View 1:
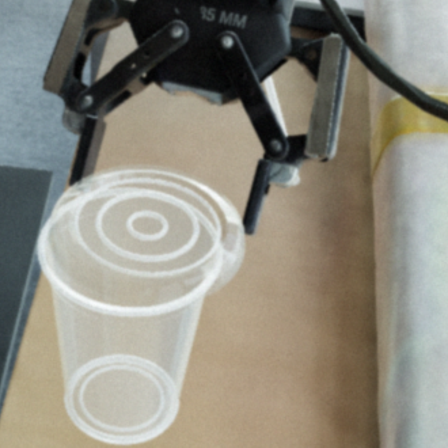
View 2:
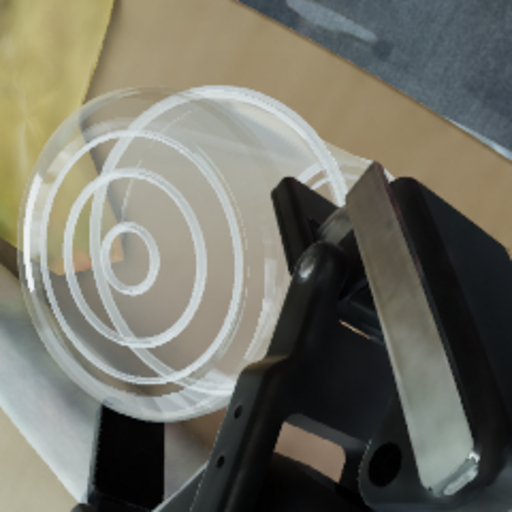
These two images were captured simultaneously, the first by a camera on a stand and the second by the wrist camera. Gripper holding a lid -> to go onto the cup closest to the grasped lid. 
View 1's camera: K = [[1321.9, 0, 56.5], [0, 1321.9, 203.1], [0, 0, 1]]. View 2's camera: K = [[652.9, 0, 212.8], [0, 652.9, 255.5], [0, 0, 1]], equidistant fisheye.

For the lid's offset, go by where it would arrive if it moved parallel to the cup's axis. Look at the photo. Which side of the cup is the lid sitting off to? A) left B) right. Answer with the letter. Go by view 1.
B
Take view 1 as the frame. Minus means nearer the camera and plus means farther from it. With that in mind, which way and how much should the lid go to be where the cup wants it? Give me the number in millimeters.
+8.0 mm
